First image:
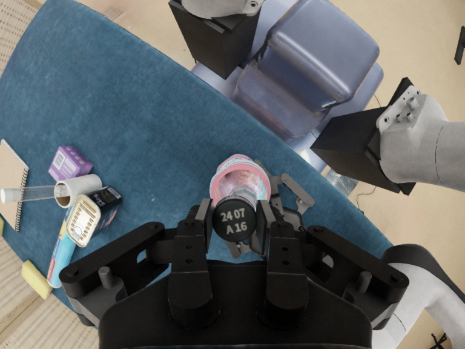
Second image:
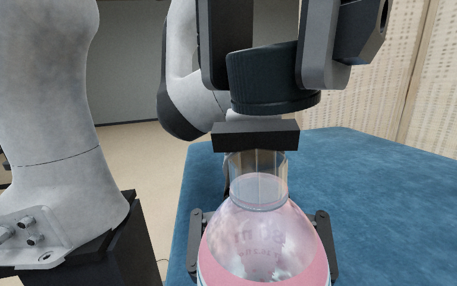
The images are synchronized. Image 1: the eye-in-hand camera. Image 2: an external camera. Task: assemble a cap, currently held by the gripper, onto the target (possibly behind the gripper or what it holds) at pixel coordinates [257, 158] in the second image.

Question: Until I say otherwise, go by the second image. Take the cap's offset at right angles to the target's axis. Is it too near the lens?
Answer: Yes
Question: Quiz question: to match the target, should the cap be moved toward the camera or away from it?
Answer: Away from it
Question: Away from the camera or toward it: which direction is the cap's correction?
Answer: Away from the camera.
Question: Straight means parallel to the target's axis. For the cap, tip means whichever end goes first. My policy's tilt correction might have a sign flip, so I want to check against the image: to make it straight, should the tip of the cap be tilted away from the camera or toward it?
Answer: The tip should be tilted toward the camera.
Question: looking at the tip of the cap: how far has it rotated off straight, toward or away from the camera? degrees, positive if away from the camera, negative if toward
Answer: +6°
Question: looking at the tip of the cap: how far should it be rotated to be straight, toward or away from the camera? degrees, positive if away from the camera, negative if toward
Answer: -6°
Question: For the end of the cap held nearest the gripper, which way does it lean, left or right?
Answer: left
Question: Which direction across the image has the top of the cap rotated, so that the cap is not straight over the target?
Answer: Left
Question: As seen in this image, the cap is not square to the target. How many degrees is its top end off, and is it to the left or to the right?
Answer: 3 degrees, to the left
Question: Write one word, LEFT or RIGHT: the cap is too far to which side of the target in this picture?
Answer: RIGHT
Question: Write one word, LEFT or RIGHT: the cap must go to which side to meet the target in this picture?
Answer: LEFT
